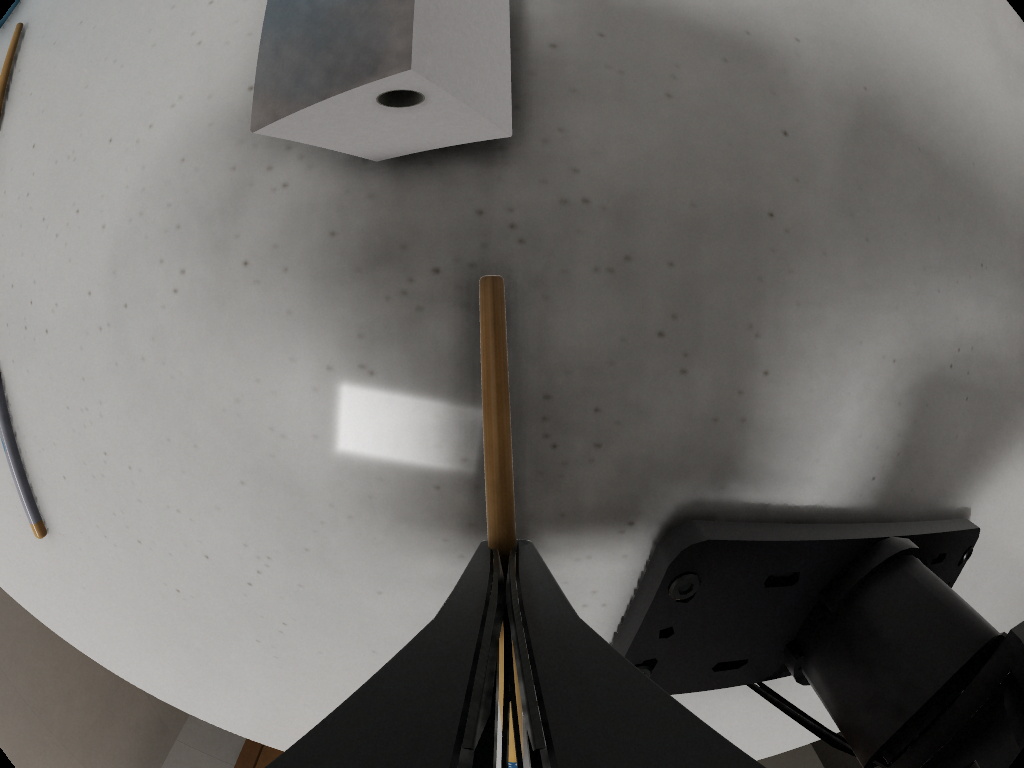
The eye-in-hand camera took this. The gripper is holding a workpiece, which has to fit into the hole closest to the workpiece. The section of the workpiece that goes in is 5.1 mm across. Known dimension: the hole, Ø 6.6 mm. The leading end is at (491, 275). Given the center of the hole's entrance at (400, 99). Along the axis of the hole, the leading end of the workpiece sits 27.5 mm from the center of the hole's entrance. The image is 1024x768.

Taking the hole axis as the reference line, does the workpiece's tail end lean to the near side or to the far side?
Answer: far side
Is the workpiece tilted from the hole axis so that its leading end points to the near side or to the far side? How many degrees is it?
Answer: near side, 2°
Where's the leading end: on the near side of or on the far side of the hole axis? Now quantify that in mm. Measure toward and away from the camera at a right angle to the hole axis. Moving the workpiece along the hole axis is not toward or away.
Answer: far side, 11 mm
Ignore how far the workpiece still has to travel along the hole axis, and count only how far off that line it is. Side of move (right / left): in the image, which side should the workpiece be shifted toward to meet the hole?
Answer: Left
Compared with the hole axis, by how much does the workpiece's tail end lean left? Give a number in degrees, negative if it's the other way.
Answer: -1
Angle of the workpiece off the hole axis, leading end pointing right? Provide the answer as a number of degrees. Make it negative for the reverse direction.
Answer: -1
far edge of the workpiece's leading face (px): (490, 274)
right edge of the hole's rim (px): (423, 97)
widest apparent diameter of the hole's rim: 45 px
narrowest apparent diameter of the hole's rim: 17 px
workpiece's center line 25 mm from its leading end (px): (496, 415)
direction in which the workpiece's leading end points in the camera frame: [-0.02, -0.95, -0.30]
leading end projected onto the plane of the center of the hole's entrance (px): (488, 119)
